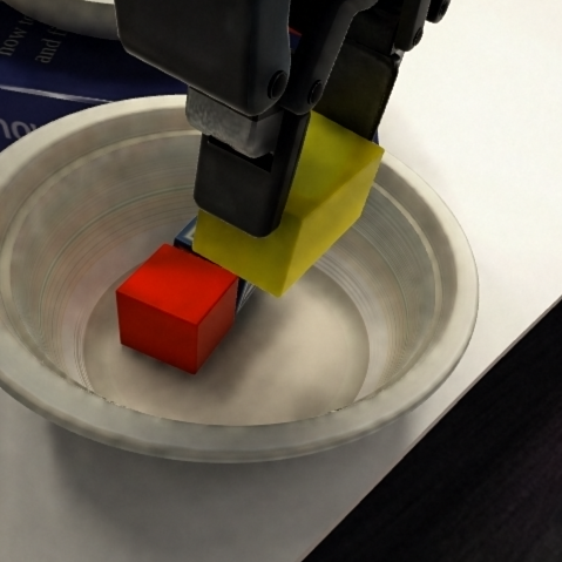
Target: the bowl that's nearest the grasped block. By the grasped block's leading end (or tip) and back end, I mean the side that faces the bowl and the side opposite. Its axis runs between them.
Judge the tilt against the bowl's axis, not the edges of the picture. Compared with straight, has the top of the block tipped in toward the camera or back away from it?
It has tipped 4 degrees back away from the camera.
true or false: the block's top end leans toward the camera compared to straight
false
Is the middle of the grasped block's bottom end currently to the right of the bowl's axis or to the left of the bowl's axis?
Right
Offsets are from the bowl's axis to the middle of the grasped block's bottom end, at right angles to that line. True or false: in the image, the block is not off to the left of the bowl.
True
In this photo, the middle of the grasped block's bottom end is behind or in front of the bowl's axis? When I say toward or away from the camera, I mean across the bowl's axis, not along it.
In front
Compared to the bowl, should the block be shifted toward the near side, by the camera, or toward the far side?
Toward the far side, 2.2 mm.
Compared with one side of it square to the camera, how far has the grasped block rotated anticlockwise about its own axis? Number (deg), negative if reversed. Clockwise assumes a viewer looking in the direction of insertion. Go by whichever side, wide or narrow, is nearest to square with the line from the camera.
-21
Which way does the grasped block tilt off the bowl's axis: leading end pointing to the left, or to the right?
Left
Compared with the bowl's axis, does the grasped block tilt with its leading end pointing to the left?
Yes
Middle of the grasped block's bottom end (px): [284, 232]
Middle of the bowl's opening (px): [249, 234]
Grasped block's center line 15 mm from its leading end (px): [295, 194]
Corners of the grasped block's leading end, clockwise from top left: [190, 250], [289, 178], [360, 217], [278, 300]
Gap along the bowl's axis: 5.4 mm
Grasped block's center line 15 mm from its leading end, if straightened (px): [290, 195]
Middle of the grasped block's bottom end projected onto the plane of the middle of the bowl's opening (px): [282, 244]
